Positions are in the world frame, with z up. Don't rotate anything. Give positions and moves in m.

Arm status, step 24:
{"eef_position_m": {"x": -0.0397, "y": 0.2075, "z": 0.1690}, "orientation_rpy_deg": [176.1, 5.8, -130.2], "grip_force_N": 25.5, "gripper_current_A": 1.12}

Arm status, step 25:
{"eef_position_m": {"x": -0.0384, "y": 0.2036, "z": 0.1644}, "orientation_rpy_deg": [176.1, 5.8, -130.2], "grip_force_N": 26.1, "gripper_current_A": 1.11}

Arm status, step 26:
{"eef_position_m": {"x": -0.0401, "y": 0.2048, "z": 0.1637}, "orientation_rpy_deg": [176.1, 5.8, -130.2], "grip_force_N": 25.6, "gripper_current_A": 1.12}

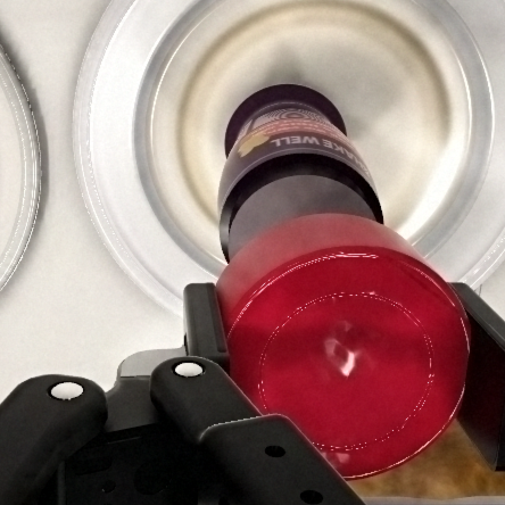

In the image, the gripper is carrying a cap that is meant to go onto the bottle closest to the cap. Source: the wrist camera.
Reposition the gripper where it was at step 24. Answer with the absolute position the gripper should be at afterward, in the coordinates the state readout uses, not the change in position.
{"x": -0.0397, "y": 0.2075, "z": 0.1690}
